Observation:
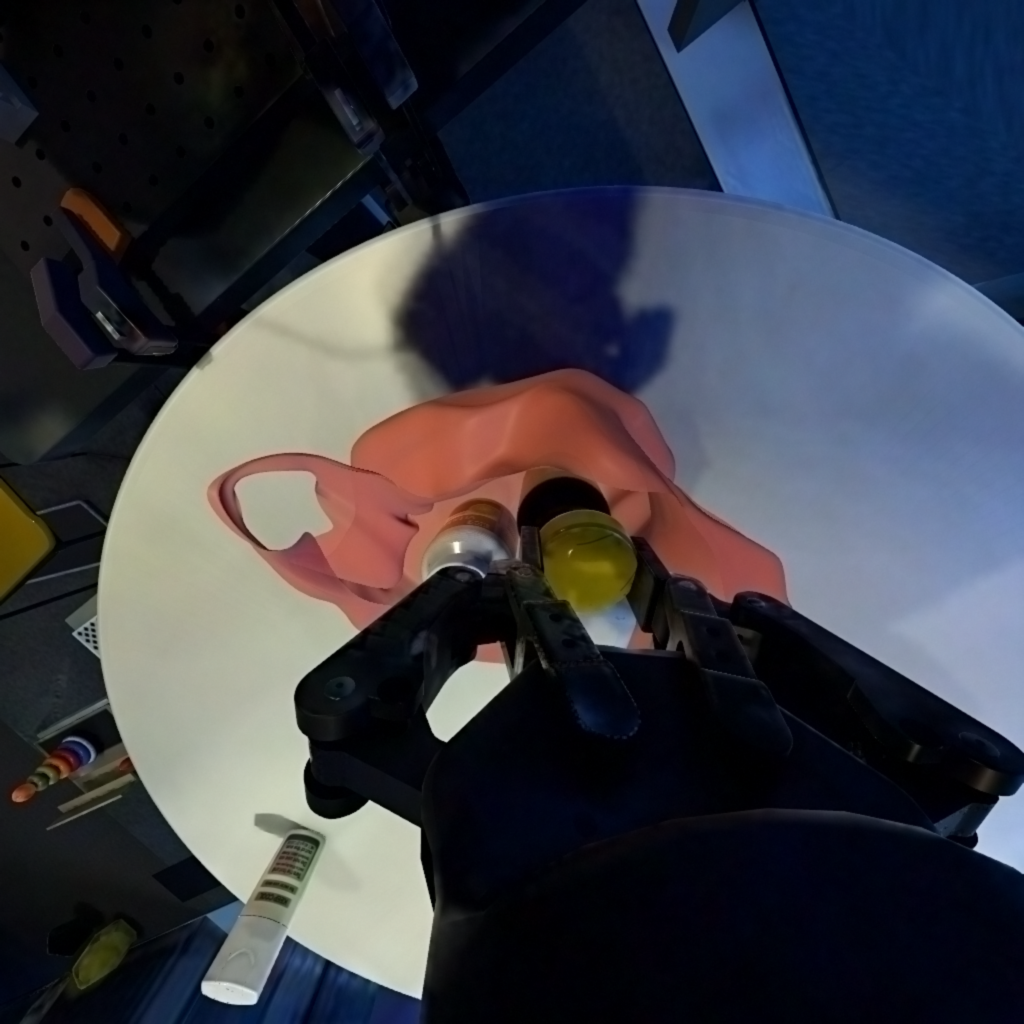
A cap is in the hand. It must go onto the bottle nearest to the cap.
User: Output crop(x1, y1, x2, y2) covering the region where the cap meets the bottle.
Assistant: crop(470, 440, 630, 600)
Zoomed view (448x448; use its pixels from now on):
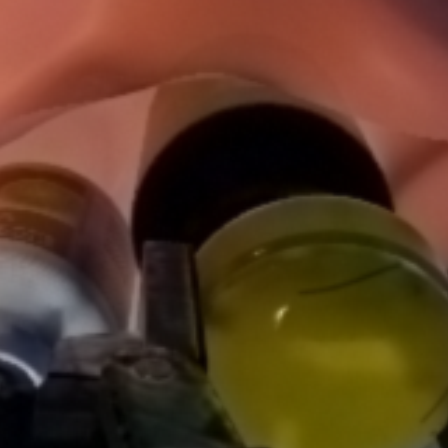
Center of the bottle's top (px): (270, 285)
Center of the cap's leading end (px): (311, 315)
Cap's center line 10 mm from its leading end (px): (320, 356)
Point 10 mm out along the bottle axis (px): (273, 310)
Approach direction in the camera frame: [0.07, -0.32, 0.95]
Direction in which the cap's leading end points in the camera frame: [0.03, -0.48, 0.88]
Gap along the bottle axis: 23 mm
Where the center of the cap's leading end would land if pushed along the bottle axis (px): (297, 258)
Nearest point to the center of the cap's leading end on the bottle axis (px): (279, 345)

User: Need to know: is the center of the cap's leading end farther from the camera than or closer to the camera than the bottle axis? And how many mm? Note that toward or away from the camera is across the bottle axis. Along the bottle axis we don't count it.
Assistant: 4 mm closer

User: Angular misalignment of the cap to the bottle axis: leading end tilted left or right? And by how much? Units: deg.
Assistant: 0 deg

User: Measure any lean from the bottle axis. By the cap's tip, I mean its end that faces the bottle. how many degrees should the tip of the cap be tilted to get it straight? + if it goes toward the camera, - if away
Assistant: -11°

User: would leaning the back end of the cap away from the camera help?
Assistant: no

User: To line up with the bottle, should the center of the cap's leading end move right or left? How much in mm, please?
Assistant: 5 mm left

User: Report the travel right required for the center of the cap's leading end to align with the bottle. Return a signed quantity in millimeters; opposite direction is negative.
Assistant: -5
